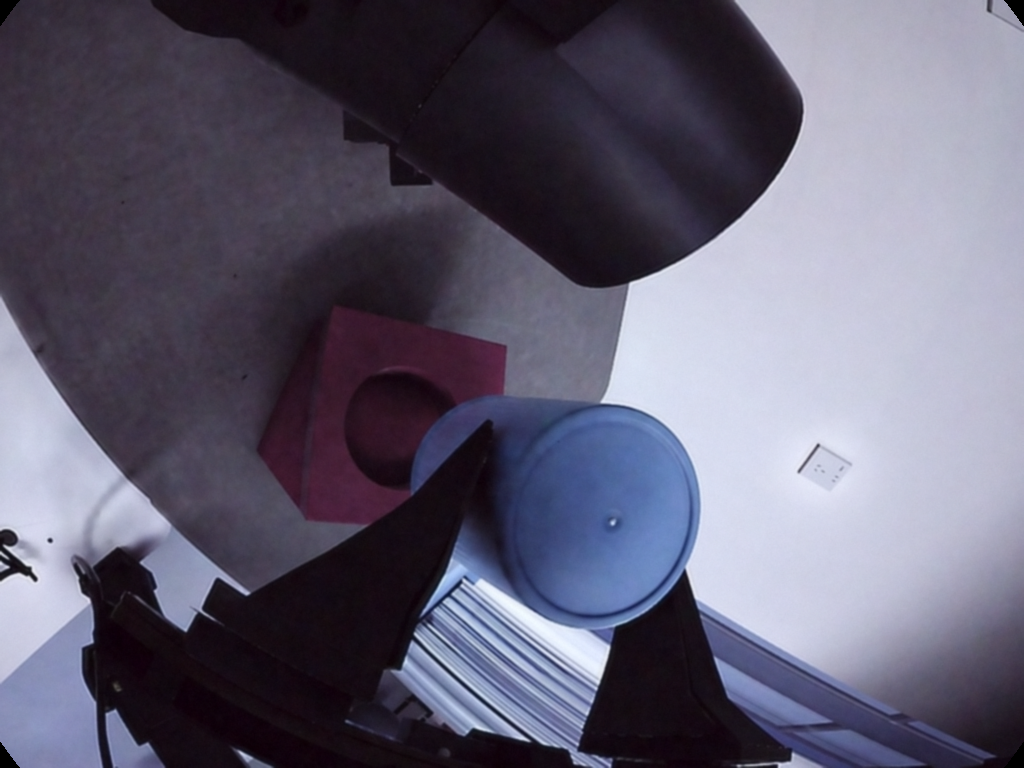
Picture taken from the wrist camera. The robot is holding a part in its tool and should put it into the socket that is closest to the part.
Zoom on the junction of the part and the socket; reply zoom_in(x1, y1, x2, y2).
zoom_in(130, 160, 690, 720)
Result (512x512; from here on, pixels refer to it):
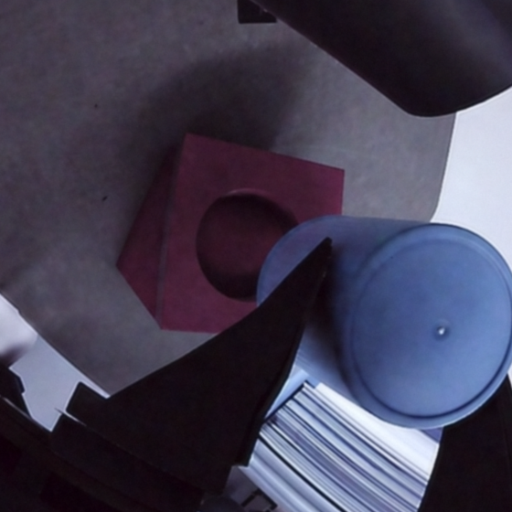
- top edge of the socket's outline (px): (253, 188)
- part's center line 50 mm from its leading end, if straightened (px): (401, 303)
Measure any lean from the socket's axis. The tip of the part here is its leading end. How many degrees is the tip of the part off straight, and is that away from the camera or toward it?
17.2°, away from the camera
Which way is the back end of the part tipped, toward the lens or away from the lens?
Toward the lens
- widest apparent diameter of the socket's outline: 114 px
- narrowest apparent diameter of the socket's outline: 106 px
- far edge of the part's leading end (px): (412, 294)
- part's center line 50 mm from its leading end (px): (369, 307)
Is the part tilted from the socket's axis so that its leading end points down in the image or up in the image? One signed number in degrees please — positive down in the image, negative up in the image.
-0.9
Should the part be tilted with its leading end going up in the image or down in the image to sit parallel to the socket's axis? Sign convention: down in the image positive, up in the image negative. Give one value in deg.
0.9
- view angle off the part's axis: 15.2°
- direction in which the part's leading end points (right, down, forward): [-0.27, 0.14, 0.95]
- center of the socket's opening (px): (251, 245)
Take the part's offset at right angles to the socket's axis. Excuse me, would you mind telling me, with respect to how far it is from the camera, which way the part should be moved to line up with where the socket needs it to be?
Nearer the camera
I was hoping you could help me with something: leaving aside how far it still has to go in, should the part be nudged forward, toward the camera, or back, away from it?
forward
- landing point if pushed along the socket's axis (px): (264, 286)
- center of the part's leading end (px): (338, 296)
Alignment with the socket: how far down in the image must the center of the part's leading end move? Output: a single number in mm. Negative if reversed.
-31
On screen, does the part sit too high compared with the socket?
No
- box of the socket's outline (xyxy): [196, 188, 302, 302]
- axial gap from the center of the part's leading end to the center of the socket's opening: 108 mm
